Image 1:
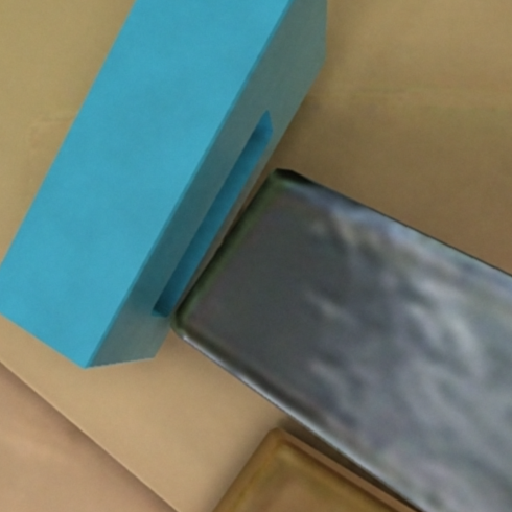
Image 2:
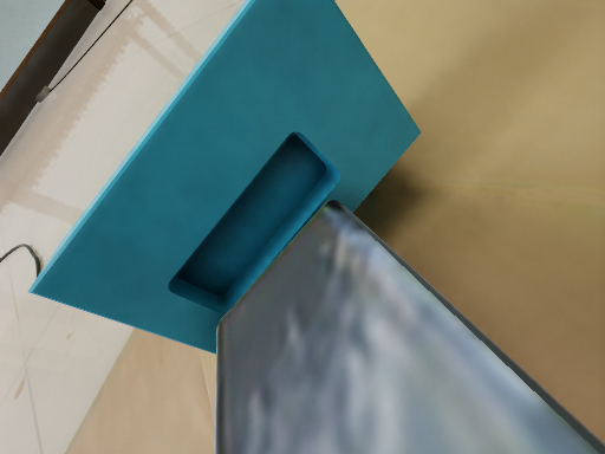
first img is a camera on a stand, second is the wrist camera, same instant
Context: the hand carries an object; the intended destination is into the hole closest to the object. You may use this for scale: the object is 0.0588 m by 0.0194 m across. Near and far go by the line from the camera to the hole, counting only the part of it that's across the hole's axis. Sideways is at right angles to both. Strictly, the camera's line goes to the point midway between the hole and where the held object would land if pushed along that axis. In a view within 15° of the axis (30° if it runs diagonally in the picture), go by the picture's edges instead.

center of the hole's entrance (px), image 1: [213, 221]
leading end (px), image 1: [224, 252]
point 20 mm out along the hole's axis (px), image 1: [279, 253]
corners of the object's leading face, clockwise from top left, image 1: [273, 164], [283, 180], [182, 327], [165, 324]
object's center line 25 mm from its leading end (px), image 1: [297, 295]
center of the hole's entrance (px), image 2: [257, 230]
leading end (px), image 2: [289, 273]
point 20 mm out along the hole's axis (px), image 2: [276, 261]
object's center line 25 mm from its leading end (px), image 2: [308, 322]
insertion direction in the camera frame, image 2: [-0.38, -0.40, 0.83]
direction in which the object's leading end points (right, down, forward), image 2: [-0.24, -0.40, 0.88]
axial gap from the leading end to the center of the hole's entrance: 3.8 mm
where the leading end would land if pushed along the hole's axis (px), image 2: [286, 267]
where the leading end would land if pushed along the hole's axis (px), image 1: [213, 246]
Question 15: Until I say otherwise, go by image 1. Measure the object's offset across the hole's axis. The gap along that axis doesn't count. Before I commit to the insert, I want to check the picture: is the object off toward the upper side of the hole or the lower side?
It's off toward the lower side in the picture.
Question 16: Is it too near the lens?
No
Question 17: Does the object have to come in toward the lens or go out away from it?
in
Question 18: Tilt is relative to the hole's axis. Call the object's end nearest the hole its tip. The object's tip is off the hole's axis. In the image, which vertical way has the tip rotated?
Up
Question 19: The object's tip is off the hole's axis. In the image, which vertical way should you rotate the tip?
Down
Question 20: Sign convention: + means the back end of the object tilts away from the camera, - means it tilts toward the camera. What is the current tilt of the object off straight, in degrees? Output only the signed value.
-7
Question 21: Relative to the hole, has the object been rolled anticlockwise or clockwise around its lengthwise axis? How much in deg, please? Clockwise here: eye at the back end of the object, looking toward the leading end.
1° anticlockwise
